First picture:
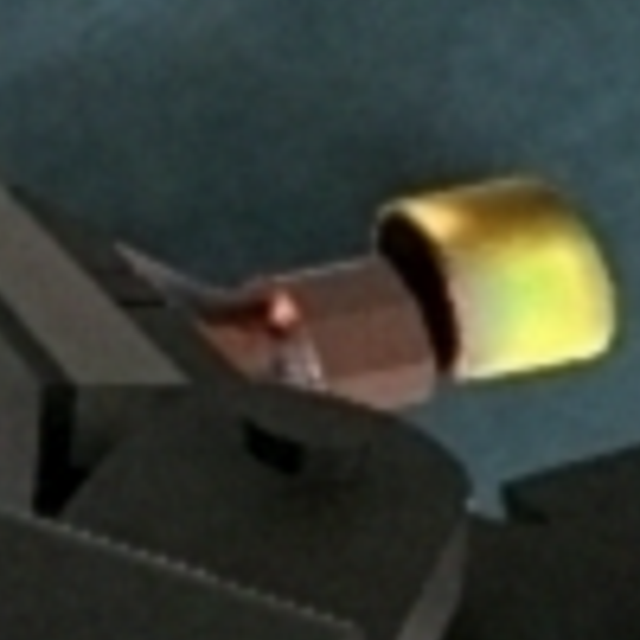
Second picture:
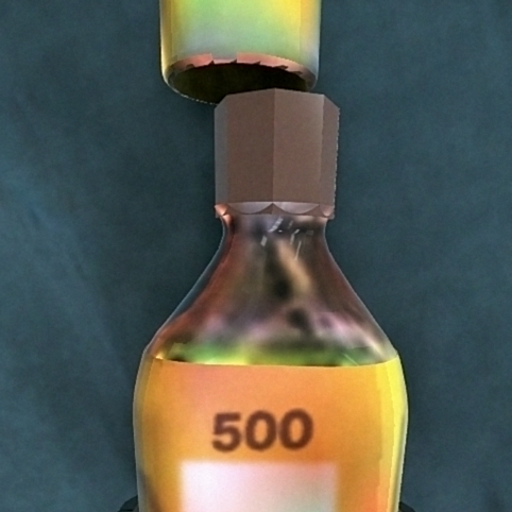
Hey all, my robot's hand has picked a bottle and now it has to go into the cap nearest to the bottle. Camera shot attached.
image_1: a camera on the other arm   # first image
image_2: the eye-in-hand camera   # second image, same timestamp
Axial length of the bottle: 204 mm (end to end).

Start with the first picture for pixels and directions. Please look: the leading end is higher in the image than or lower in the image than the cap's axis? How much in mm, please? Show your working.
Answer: Leading end at (395, 328), cap at (416, 291)
Gap along the axis ≈ 3.5 mm
Pushed straight in, it lands at (414, 324)
Its miss has a component of 32.4 px down in the image
Scale that way ≈ 5.76 px/mm
Offset = 32.4 / 5.76 = 5.6 mm
Final answer: Lower, 5.6 mm

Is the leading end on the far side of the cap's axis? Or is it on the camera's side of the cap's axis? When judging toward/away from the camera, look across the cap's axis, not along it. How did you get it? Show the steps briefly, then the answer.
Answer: The first picture: leading end at (395, 328), cap at (416, 291)
The second picture: leading end at (276, 108), cap at (240, 87)
Let g be the gap along the axis, d the offset away from the first picture's camera, and s the offset downward in the first picture
s ≈ 5.6 mm
In the first picture it looks 5.5 mm out along the axis: 0.93 g + 0.37 d = 5.5
In the second picture it looks 8.0 mm across the axis (right is positive): 0.56 d + 0.83 s = 8.0
Solving: g = 3.5 mm, d = 6.0 mm
Final answer: Far side
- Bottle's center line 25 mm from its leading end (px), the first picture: (262, 354)
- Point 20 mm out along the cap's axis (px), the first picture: (307, 312)
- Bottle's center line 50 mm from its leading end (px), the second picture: (271, 331)
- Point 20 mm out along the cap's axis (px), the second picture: (239, 186)
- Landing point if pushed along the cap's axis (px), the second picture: (276, 90)
